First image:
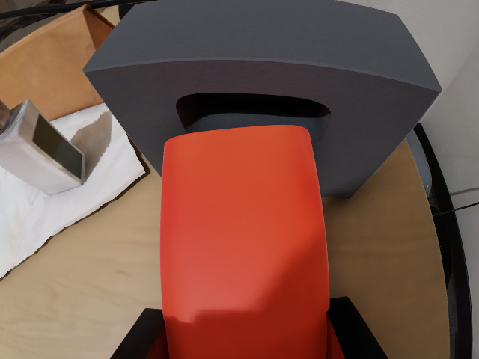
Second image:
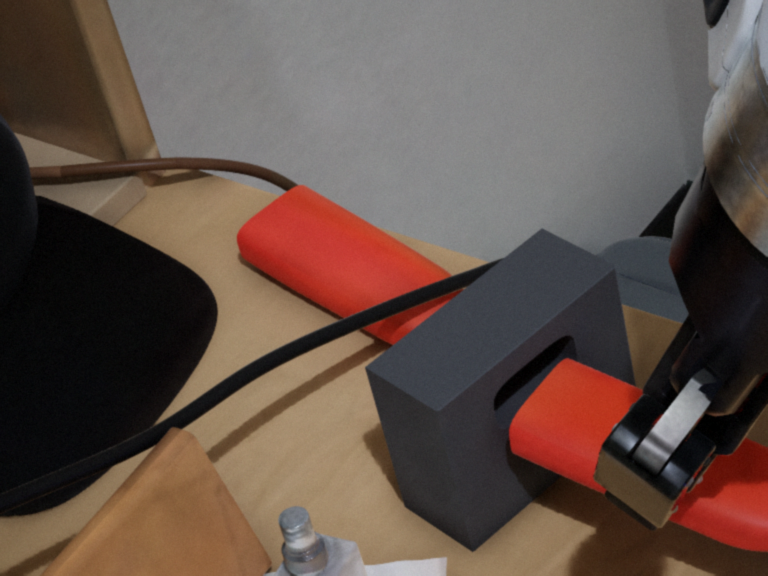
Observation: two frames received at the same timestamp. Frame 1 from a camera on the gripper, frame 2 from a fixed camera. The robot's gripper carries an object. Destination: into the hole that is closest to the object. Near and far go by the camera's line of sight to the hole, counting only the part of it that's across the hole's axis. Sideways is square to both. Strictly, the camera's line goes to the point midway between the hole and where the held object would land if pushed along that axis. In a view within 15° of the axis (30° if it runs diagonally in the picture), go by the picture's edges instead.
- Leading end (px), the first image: (236, 145)
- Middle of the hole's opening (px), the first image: (251, 121)
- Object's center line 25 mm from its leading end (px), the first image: (242, 233)
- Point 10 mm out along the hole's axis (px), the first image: (248, 152)
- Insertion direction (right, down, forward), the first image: [0.12, -0.91, 0.40]
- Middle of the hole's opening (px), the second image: (536, 382)
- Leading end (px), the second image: (540, 405)
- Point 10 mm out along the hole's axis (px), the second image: (555, 393)
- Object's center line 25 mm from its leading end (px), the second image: (598, 430)
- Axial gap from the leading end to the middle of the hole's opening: 5 mm
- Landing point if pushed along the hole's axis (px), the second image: (530, 399)
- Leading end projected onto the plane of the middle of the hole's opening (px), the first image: (238, 132)
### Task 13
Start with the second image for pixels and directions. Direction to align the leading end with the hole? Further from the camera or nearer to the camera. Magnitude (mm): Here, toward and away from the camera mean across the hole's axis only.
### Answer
Nearer, 3 mm
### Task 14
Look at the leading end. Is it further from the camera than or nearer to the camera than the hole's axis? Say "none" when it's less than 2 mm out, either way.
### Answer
Further
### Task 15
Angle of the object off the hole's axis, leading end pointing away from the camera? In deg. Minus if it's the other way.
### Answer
-9
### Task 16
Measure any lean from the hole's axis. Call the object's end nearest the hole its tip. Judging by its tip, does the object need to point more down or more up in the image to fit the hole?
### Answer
up
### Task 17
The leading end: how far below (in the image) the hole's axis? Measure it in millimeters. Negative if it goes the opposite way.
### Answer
+6
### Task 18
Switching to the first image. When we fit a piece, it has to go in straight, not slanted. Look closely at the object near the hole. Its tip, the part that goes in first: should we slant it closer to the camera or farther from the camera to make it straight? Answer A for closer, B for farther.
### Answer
B
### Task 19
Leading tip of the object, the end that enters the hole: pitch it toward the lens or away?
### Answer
Away
